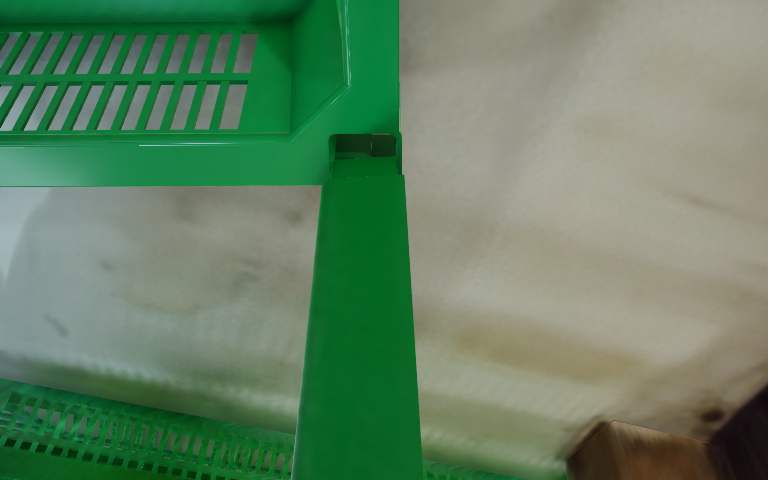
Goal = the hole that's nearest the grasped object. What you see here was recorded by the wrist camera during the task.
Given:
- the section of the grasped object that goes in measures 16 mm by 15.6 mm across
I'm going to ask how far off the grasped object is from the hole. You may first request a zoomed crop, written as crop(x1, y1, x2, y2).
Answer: crop(210, 120, 510, 420)
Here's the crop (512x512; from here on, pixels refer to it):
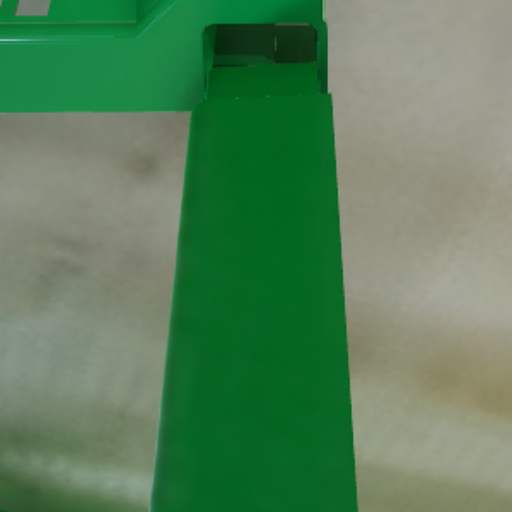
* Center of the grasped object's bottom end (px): [265, 110]
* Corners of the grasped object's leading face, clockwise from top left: [206, 67], [317, 61], [322, 152], [216, 158]
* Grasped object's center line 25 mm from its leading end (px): [263, 217]
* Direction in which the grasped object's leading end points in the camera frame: [-0.01, -0.61, 0.80]
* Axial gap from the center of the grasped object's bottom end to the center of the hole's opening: 3 mm
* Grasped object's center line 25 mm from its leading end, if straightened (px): [260, 224]
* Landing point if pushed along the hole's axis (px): [266, 98]

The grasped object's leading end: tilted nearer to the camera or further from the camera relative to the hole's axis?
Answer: Further

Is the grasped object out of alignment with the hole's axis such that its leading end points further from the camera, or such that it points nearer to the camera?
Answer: Further

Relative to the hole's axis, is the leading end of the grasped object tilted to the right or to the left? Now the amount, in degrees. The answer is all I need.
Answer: 1 degree left

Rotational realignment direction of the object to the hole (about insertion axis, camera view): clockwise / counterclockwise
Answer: clockwise

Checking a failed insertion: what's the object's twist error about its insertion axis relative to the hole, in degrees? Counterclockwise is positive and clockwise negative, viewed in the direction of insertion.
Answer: 3°

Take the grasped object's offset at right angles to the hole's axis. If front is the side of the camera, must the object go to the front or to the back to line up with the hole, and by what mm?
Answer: To the front, 4 mm.

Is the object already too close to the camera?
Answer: No

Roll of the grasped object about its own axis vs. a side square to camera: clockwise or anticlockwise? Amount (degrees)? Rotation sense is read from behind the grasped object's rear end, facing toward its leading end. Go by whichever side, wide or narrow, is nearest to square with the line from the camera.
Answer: 5 degrees anticlockwise
